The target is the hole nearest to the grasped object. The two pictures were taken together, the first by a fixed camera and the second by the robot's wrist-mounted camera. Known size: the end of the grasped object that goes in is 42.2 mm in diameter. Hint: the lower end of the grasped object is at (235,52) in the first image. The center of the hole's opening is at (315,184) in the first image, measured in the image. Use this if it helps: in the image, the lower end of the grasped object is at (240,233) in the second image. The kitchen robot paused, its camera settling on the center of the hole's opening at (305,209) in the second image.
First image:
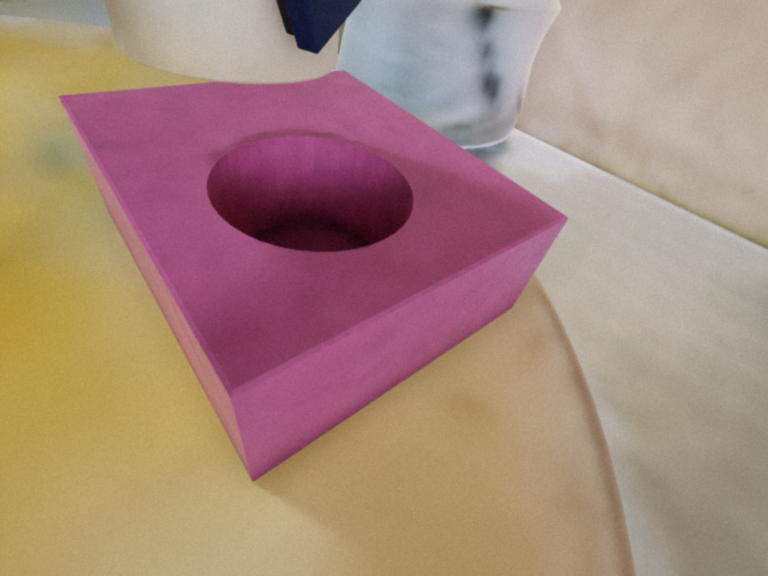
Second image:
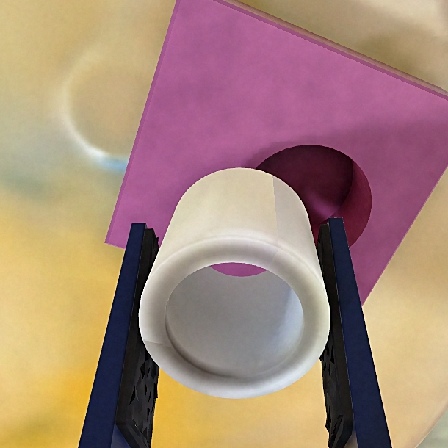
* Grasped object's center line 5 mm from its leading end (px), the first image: (232,24)
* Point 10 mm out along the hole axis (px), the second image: (309,222)
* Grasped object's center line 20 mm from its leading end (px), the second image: (238,264)
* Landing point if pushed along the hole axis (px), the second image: (239,205)
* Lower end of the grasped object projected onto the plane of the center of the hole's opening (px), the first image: (245,145)
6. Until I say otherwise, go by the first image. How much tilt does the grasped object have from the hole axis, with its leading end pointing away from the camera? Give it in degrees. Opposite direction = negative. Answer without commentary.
-4.3
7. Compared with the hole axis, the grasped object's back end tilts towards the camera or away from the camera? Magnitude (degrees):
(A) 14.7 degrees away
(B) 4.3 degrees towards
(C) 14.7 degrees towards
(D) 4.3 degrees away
D
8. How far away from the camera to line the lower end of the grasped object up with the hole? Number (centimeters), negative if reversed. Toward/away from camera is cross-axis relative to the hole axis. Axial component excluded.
-1.63
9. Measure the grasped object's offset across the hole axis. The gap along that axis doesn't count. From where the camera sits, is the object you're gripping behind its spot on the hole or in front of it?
Behind
